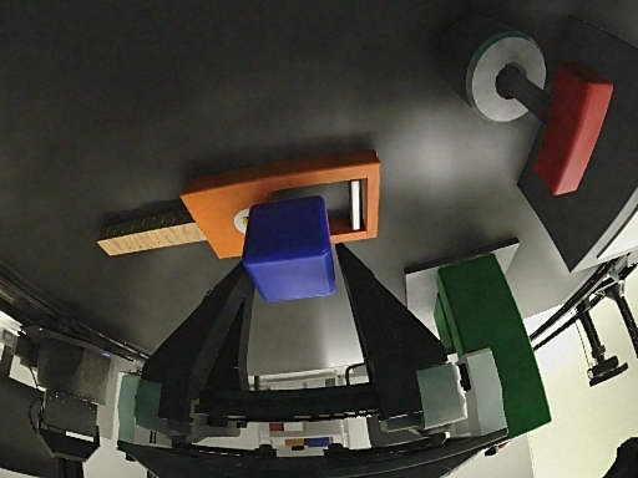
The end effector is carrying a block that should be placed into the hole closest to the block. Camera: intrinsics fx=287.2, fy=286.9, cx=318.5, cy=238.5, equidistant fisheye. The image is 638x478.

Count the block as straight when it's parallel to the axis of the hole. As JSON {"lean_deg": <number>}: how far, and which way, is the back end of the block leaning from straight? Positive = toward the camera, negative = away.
{"lean_deg": 4.4}
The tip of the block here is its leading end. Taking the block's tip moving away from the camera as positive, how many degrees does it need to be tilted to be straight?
-4.4°
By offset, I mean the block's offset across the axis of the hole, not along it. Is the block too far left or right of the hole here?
left
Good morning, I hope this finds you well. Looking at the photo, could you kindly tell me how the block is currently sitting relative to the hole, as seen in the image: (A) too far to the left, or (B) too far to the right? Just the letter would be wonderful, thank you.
A
